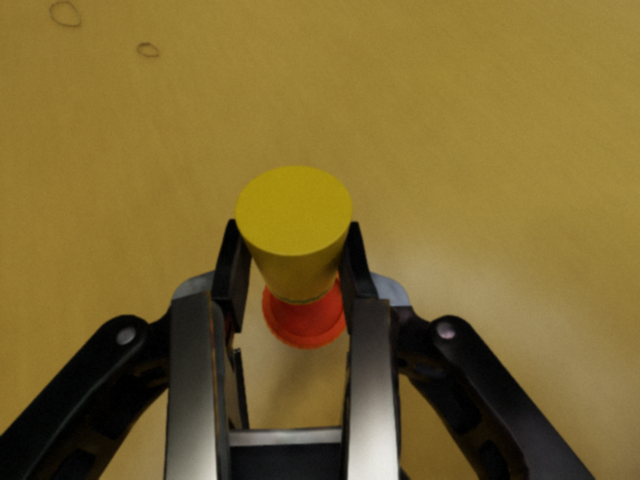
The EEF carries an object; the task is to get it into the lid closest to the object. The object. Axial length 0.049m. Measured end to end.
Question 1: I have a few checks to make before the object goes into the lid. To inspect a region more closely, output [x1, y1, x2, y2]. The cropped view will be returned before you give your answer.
[190, 190, 430, 430]
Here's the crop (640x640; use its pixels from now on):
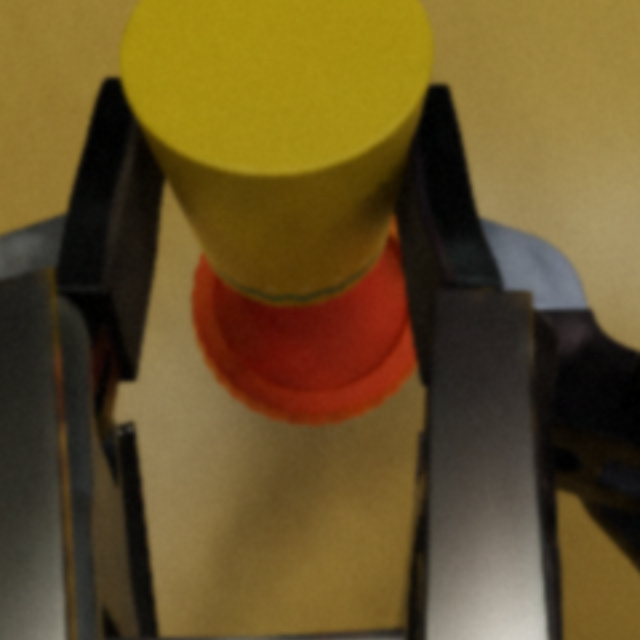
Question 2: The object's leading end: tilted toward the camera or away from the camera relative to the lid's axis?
Toward
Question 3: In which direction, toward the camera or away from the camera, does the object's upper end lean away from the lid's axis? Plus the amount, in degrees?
Away, 7°
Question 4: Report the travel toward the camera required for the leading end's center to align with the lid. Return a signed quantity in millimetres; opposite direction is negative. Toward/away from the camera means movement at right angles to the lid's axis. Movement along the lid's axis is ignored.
7.1
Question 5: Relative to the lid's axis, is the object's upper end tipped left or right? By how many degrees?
0°
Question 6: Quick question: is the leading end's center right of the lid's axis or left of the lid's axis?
Left
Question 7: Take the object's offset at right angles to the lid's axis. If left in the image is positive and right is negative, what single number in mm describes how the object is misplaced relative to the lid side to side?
+2.6 mm
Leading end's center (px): (294, 218)
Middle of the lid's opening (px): (313, 288)
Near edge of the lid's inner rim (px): (320, 390)
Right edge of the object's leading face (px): (389, 211)
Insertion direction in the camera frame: [-0.02, 0.46, 0.89]
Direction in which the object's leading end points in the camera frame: [0.00, 0.57, 0.82]
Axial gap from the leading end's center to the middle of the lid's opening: 20.3 mm
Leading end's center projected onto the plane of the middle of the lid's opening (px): (297, 256)
